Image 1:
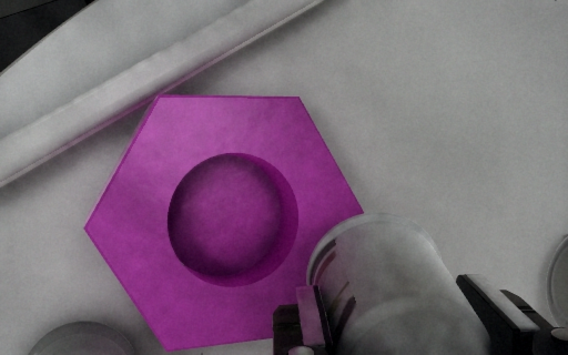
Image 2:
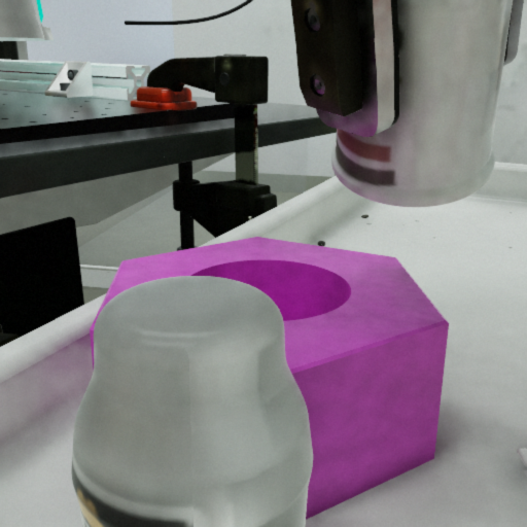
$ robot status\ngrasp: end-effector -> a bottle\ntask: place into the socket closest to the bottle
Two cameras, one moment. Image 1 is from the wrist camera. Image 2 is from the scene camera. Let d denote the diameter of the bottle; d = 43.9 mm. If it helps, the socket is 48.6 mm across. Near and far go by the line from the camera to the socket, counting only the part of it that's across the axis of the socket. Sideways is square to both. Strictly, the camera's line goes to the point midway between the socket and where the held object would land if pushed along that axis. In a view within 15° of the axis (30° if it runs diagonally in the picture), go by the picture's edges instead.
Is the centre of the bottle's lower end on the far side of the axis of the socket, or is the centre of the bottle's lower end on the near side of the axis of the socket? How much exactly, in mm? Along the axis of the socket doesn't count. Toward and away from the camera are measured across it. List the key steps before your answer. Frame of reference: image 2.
Image 2: leading end at [410, 162], socket at [265, 286]
Image 1: leading end at [373, 274], socket at [235, 220]
Let g be the gap along the axis, d the offset away from image 2's camera, and s the offset to the right in image 2
s ≈ 39.2 mm
In image 2 it looks 34.9 mm out along the axis: 0.93 g + 0.36 d - 0.04 s = 34.9
In image 1 it looks 0.9 mm across the axis (down is positive): -0.96 d + 0.29 s = 0.9
Solving: g = 35.0 mm, d = 10.9 mm
Answer: far side, 10.9 mm
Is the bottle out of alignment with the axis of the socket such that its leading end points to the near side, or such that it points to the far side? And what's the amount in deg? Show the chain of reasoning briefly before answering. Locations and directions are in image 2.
If it were straight, the bottle would be seen about 80° from end-on
It's seen about 58° from end-on
Its tail end leans 80 - 58 = 22° to the near side, so its leading end points to the far side
Answer: far side, 22°
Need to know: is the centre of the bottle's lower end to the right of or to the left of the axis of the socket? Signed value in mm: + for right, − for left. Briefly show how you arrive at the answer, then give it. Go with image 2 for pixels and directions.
Leading end at [410, 162], socket at [265, 286]
Gap along the axis ≈ 34.8 mm
Pushed straight in, it lands at [401, 280]
Its miss has a component of 135.0 px right
Scale that way ≈ 3.45 px/mm
Offset = 135.0 / 3.45 = 39.1 mm
Answer: 39.1
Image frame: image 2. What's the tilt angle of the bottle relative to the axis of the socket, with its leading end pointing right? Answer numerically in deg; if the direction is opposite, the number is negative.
3
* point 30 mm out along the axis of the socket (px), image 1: [258, 228]
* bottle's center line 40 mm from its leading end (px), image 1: [403, 344]
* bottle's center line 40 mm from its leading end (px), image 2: [421, 19]
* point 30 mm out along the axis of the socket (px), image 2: [266, 183]
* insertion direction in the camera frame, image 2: [-0.01, 0.95, 0.32]
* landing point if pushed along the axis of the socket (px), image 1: [331, 258]
